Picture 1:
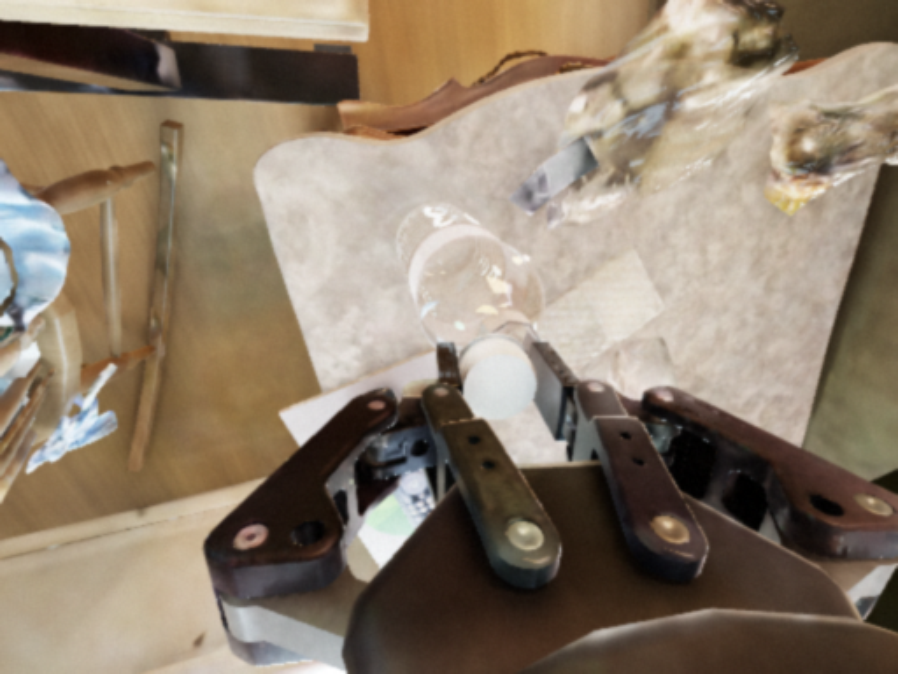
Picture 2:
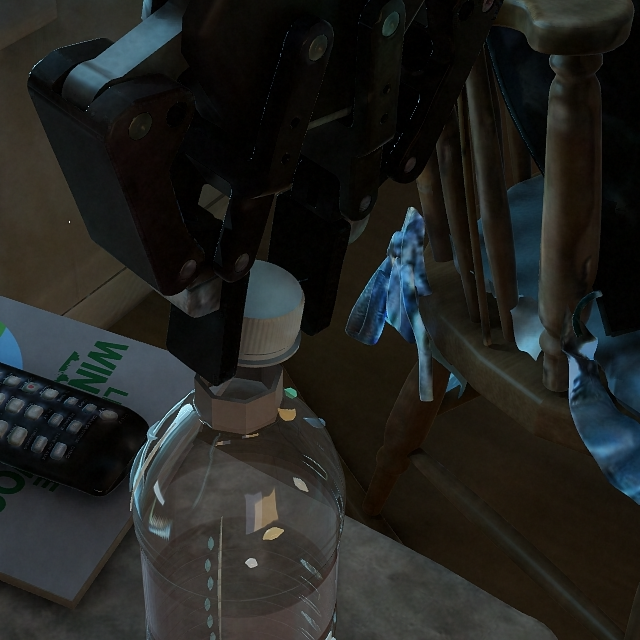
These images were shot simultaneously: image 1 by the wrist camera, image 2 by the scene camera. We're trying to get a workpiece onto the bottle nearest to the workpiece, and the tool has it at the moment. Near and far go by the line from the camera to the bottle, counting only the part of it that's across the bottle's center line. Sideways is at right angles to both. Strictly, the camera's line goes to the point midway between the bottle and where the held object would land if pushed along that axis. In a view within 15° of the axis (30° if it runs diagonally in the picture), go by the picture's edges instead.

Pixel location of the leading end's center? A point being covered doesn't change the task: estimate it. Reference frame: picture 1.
(492, 369)

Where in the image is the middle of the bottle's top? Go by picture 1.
(512, 347)

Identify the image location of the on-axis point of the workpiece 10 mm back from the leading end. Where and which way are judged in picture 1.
(497, 380)

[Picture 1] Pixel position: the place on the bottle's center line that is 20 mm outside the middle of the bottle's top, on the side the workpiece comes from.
(529, 371)

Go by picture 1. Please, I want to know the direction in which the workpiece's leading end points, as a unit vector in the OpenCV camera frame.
[-0.07, -0.37, 0.93]

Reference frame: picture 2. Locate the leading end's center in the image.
(246, 332)

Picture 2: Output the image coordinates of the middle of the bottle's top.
(238, 372)

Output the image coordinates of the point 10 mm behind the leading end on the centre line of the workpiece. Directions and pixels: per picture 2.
(251, 304)

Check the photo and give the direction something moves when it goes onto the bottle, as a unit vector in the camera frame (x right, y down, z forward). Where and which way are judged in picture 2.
[-0.04, 0.76, 0.65]

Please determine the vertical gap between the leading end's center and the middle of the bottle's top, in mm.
5.1

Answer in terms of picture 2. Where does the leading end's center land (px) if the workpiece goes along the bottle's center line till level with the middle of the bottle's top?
(246, 345)

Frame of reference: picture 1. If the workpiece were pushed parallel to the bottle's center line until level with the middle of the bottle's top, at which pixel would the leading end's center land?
(489, 363)

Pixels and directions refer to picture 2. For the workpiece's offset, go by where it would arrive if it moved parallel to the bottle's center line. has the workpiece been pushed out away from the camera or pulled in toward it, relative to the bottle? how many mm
pushed out away from the camera, 11.1 mm

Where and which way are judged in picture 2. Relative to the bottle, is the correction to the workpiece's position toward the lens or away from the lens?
Toward the lens

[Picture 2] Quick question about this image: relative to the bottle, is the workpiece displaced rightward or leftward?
It's displaced rightward.

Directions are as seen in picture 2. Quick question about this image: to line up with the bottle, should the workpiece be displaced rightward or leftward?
It should be displaced leftward.

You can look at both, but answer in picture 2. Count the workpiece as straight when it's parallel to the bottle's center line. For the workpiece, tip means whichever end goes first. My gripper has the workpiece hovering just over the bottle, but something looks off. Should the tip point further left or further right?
Further right.

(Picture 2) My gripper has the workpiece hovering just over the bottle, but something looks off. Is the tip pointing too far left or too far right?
Too far left.

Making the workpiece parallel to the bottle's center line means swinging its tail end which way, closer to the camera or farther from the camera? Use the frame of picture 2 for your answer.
closer

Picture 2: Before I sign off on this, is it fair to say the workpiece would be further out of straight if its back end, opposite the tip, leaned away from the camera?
Yes
